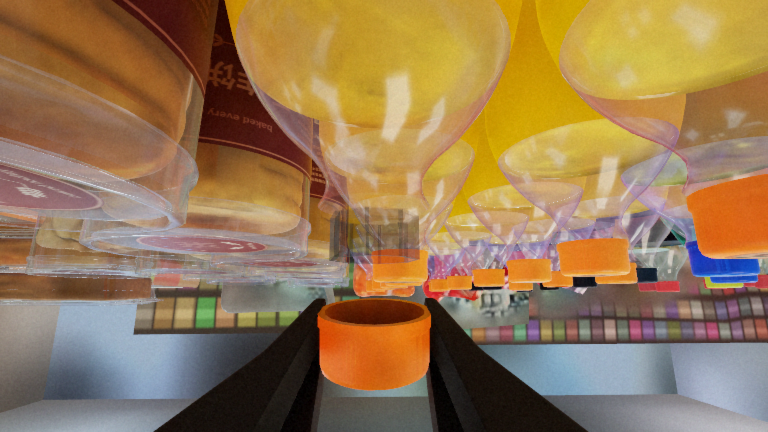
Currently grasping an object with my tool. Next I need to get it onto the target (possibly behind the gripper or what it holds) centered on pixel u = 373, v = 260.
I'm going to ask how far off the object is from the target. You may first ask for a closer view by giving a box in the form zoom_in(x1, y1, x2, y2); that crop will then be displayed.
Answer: zoom_in(270, 222, 480, 432)
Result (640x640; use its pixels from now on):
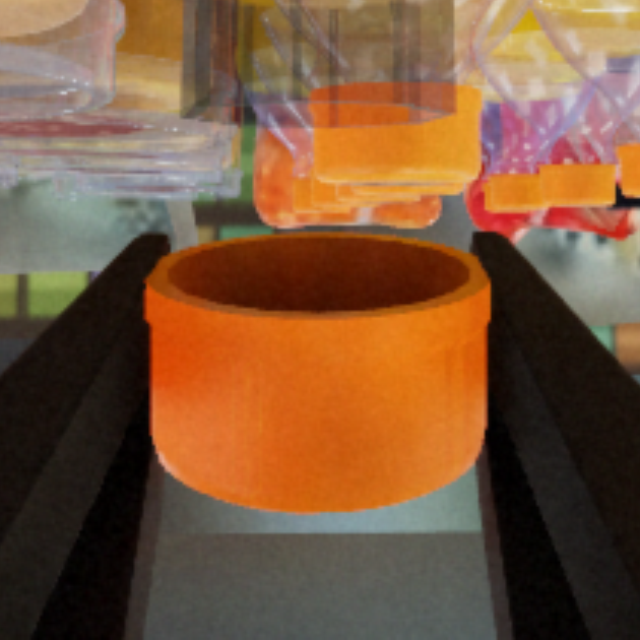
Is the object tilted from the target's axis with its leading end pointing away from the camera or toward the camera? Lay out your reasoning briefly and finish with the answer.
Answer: If it were straight, the object would be seen about 92° from end-on
It's seen about 104° from end-on
Its rear end leans 104 - 92 = 12° away from the camera, so its leading end points toward the camera
Answer: toward
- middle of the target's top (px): [316, 115]
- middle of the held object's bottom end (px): [319, 269]
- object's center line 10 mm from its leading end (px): [319, 378]
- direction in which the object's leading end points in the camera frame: [0.00, -1.00, 0.01]
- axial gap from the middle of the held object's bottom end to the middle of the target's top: 14.0 mm
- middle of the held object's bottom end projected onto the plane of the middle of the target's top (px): [320, 115]
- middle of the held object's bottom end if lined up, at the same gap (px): [315, 269]
